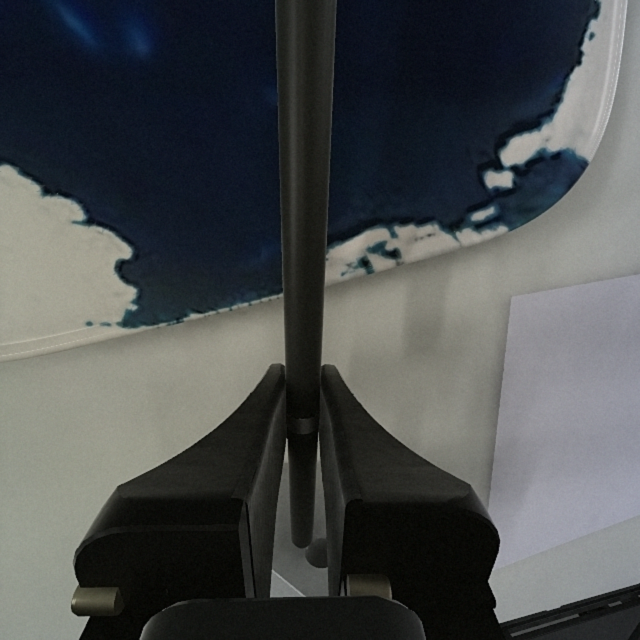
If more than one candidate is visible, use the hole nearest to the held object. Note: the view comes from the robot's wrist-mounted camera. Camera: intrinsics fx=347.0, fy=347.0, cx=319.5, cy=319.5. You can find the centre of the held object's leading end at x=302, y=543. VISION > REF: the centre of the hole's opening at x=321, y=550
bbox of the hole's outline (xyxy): [304, 534, 337, 568]
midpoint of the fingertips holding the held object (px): x=303, y=386
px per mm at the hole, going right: 2.7
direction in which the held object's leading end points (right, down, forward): [-0.02, 0.92, 0.38]
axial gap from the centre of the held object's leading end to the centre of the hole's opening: 2 mm
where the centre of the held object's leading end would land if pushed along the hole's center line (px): x=301, y=547
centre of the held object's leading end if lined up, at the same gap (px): x=321, y=547
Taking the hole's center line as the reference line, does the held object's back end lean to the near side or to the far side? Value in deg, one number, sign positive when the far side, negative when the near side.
0
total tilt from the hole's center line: 0°
